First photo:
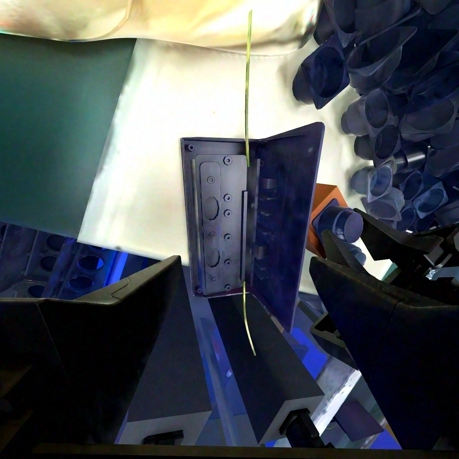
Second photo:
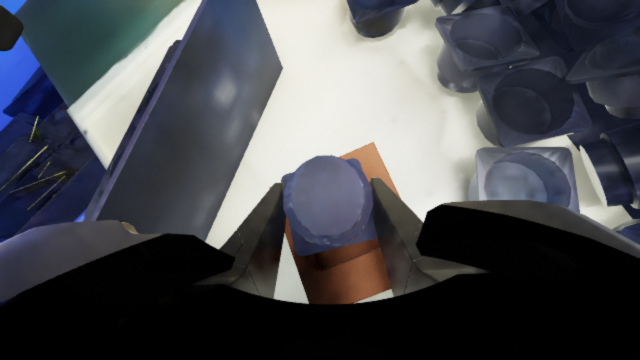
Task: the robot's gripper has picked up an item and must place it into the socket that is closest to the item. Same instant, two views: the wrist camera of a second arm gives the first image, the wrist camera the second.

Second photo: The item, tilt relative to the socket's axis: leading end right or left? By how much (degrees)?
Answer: 7° left
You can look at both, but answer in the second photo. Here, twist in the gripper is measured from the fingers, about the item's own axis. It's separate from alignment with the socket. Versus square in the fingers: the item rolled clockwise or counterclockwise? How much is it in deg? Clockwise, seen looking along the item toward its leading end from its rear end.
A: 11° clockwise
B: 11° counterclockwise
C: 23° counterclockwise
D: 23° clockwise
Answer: B
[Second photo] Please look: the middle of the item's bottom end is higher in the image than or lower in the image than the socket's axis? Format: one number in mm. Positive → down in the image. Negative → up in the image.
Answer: -6.1
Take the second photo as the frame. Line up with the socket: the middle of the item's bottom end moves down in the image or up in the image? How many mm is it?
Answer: 6.1 mm down
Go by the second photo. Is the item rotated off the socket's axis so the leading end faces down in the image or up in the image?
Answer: Down
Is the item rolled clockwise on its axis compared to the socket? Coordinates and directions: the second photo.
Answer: Yes
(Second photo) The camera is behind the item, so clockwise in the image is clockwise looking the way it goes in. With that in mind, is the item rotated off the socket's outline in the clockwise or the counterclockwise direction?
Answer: It's rotated off in the clockwise direction.
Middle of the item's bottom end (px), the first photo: (328, 223)
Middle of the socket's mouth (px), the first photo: (328, 224)
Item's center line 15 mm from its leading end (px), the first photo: (341, 225)
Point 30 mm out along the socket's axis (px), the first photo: (350, 232)
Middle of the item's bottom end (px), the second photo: (328, 205)
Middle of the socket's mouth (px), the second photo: (338, 218)
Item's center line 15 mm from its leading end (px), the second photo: (327, 200)
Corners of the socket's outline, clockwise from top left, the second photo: (287, 196), (360, 165), (395, 242), (315, 274)
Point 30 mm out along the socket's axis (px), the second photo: (330, 213)
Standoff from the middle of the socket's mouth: 6.0 mm
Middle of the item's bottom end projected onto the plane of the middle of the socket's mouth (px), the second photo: (330, 207)
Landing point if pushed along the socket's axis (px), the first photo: (324, 221)
